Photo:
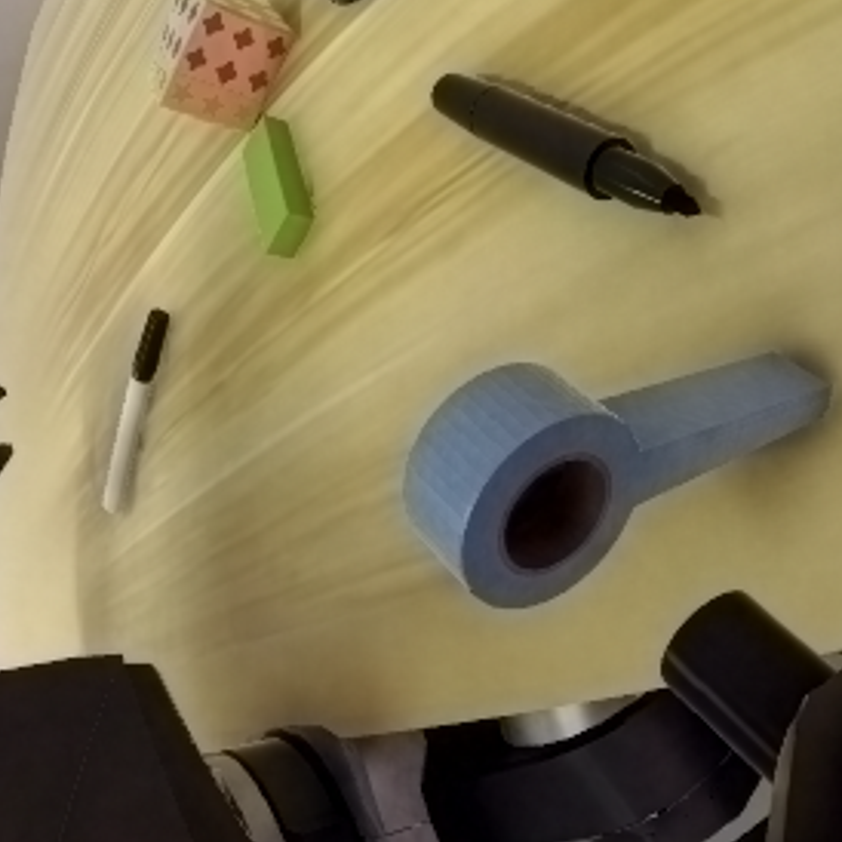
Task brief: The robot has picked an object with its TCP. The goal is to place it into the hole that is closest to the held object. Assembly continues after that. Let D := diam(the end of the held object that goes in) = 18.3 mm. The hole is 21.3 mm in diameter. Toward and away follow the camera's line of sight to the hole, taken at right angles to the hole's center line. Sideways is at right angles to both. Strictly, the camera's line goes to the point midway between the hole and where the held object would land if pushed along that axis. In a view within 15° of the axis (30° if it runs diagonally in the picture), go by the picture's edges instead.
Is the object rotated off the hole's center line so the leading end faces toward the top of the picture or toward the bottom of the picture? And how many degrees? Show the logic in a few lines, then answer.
Leading end at (705, 637)
10 mm back along its center line: (752, 680)
If it were straight, that would be at (755, 676)
The difference has a component of 4.5 px toward the bottom of the picture
At about 6.9 px/mm, that's 4.5 / 6.9 = 0.7 mm
Its tail end leans asin(0.7 / 10) = 4° that way, so its leading end points toward the top of the picture
So: 4° up
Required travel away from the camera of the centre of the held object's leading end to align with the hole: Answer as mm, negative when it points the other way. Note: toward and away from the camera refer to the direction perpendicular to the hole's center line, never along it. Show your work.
Leading end at (705, 637), hole at (556, 516)
Gap along the axis ≈ 33.8 mm
Pushed straight in, it lands at (563, 517)
Its miss has a component of 6.2 px further from the camera
Scale that way ≈ 3.64 px/mm
Offset = 6.2 / 3.64 = 1.7 mm
So: -1.7
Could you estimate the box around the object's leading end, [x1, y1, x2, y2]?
[657, 588, 749, 684]
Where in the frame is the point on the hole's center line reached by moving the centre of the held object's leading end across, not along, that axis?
(699, 636)
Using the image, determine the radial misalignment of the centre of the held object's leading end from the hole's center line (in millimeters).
1.8
